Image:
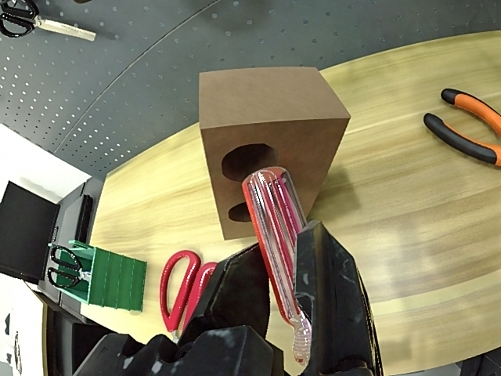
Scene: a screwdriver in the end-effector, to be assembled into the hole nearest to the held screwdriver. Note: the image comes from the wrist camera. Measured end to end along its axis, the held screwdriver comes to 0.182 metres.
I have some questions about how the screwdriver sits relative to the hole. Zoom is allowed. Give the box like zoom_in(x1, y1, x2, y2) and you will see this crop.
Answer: zoom_in(150, 80, 350, 280)
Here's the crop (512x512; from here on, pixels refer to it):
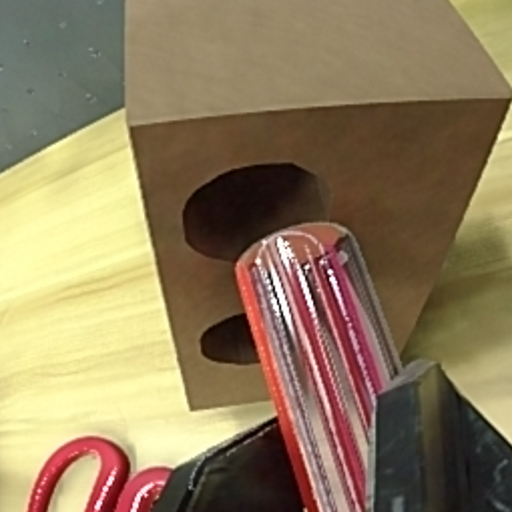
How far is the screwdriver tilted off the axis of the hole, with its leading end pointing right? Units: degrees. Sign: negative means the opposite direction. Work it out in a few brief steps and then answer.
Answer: Leading end at [291, 245]
30 mm back along its center line: [344, 406]
If it were straight, that would be at [327, 401]
The difference has a component of 16.7 px right
At about 6.28 px/mm, that's 16.7 / 6.28 = 2.7 mm
Its back end leans asin(2.7 / 30) = 5° that way, so its leading end points left
Answer: -5
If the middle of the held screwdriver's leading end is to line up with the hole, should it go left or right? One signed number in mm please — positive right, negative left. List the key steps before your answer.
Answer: Leading end at [291, 245], hole at [258, 217]
Gap along the axis ≈ 2.4 mm
Pushed straight in, it lands at [288, 234]
Its miss has a component of 25.2 px right
Scale that way ≈ 5.69 px/mm
Offset = 25.2 / 5.69 = 4.4 mm
Answer: -4.4
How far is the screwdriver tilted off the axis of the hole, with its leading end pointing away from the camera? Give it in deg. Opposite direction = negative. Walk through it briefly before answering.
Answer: If it were straight, the screwdriver would be seen about 55° from end-on
It's seen about 69° from end-on
Its back end leans 69 - 55 = 14° farther from the camera, so its leading end points closer to the camera
Answer: -14
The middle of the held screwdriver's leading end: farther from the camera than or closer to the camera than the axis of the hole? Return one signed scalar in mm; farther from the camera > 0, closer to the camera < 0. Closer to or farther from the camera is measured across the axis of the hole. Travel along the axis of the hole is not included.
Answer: 6.7
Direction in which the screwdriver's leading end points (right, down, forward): [-0.28, -0.90, 0.33]
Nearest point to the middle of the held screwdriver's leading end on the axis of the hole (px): [261, 228]
